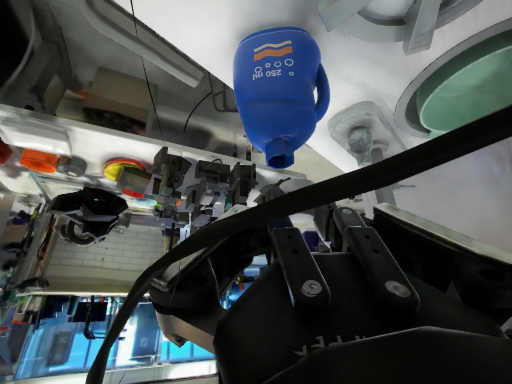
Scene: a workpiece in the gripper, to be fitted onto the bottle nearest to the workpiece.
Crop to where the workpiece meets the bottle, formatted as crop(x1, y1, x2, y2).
crop(250, 130, 350, 230)
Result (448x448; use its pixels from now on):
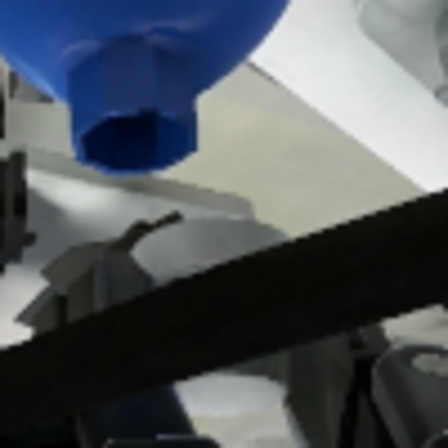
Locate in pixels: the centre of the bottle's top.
[135, 143]
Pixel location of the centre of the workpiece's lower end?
[212, 252]
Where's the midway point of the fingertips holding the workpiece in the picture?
[206, 302]
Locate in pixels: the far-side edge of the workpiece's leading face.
[212, 285]
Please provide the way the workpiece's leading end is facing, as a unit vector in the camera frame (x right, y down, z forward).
[0.00, -0.91, 0.41]
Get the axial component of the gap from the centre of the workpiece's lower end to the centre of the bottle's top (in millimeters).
13
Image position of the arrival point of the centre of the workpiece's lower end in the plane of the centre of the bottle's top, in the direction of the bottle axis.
[205, 179]
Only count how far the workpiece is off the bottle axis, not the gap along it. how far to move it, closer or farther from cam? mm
closer, 13 mm
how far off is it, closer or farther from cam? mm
farther, 13 mm
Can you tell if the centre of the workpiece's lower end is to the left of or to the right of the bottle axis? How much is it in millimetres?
10 mm right
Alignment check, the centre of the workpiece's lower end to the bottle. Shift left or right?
left
